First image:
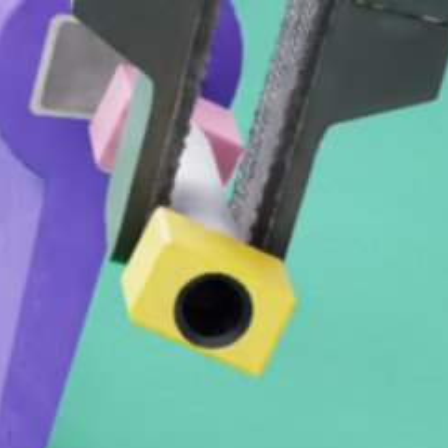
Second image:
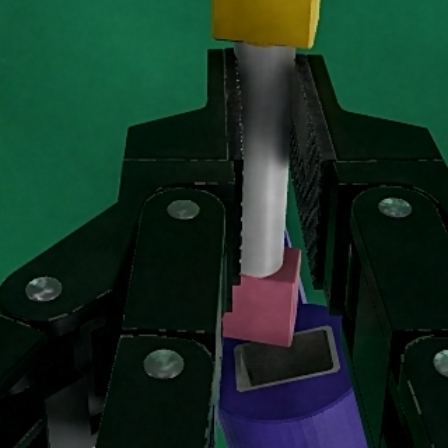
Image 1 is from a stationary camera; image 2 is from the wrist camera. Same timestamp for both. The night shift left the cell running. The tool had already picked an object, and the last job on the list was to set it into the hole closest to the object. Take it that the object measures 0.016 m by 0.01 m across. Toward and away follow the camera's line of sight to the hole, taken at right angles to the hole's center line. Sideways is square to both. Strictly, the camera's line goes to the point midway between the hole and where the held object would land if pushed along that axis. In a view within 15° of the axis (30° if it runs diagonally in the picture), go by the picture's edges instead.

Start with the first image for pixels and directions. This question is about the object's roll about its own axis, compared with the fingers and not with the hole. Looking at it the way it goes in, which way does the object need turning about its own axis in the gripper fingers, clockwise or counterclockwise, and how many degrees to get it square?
11.7° counterclockwise
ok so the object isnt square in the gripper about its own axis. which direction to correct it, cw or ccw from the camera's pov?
ccw
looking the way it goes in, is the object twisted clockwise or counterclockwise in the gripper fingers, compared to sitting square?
clockwise
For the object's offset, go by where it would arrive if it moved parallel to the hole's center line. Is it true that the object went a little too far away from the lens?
Yes
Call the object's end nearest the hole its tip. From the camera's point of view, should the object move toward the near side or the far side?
Toward the near side.
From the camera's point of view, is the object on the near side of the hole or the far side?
The far side.
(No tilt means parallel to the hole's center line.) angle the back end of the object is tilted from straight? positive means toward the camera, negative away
+16.6°
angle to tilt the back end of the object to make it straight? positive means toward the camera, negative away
-16.6°
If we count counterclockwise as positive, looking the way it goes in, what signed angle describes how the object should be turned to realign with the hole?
13.7°
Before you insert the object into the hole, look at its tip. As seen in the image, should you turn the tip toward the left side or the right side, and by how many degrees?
The left side, 4.6 degrees
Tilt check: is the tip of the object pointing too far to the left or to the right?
right
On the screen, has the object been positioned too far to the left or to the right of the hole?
It has been positioned too far to the right.
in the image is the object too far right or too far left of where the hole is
too far right
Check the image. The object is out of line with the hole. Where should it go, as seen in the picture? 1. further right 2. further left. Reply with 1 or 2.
2
